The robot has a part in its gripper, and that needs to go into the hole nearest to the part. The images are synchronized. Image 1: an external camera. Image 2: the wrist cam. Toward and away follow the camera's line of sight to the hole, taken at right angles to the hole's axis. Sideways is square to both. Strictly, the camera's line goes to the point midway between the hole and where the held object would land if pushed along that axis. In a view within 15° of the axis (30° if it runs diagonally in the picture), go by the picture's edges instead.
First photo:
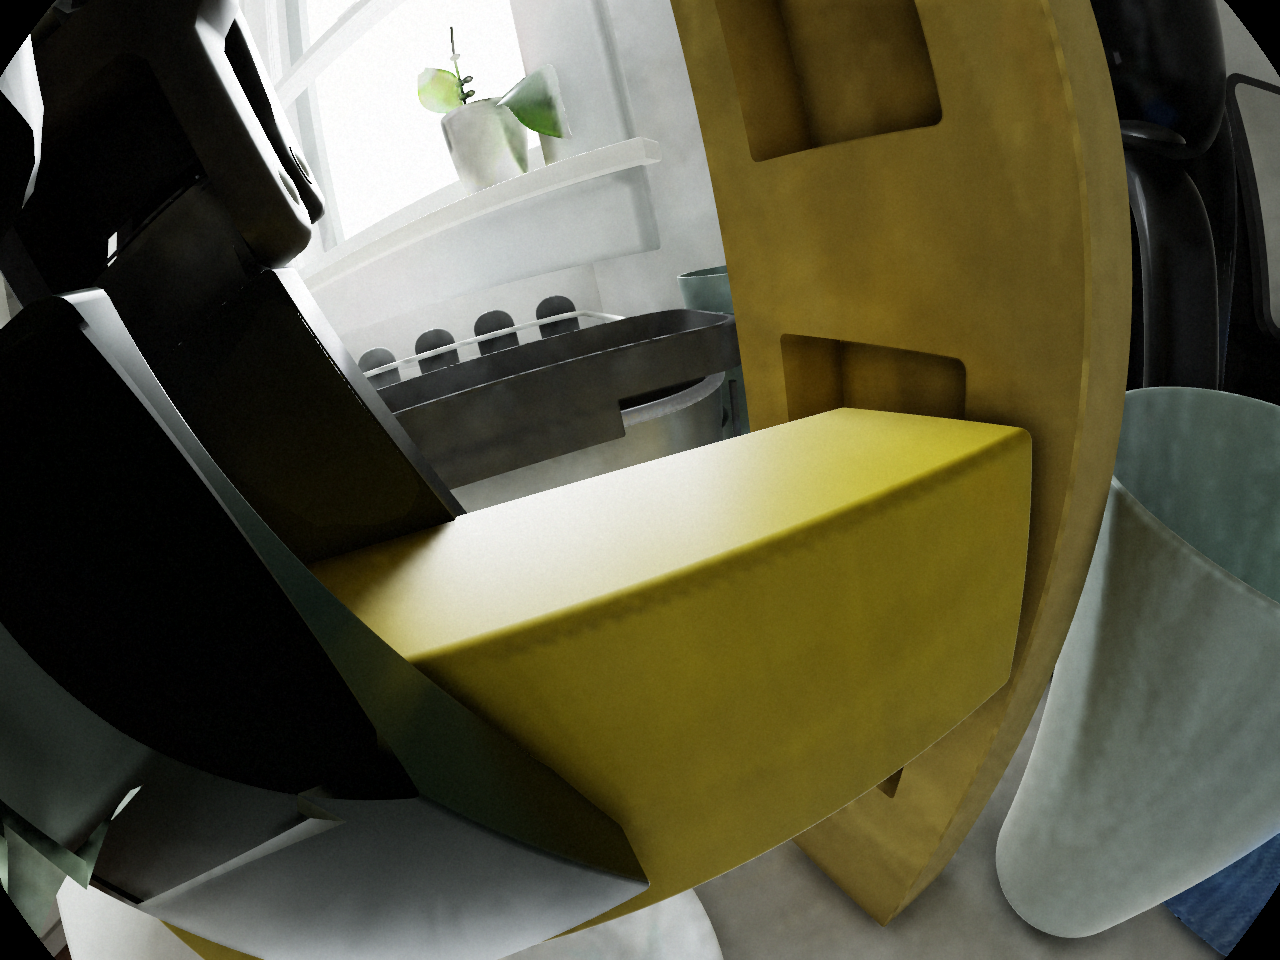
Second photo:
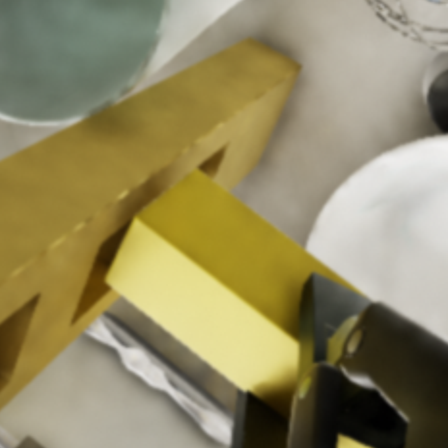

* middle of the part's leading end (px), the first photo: (930, 535)
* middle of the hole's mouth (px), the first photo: (865, 456)
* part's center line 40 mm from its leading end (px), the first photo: (589, 688)
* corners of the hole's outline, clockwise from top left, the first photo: (779, 332), (966, 359), (945, 593), (795, 518)
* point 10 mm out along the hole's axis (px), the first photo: (812, 485)
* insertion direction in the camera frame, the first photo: [0.86, -0.36, 0.37]
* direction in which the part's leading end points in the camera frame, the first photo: [0.92, -0.27, 0.29]
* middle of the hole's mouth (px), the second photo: (115, 260)
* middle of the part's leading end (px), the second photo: (150, 222)
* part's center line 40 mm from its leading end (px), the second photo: (270, 315)
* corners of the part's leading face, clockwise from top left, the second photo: (134, 213), (196, 165), (163, 229), (102, 281)
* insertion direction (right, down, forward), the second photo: [-0.87, -0.48, 0.10]
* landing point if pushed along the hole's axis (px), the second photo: (139, 215)
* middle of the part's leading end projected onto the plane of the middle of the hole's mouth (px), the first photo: (946, 523)
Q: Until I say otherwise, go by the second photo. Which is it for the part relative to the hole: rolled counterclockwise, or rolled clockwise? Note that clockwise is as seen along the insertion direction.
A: counterclockwise
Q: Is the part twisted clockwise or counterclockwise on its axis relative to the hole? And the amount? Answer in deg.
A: counterclockwise, 9°
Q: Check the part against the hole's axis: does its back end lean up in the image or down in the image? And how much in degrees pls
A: down, 7°
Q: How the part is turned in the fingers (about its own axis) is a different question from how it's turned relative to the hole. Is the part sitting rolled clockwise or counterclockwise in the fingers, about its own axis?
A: counterclockwise
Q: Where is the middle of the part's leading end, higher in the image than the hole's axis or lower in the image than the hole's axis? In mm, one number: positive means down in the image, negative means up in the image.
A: -13.1
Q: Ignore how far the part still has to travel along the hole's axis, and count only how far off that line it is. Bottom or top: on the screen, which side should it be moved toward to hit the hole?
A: bottom
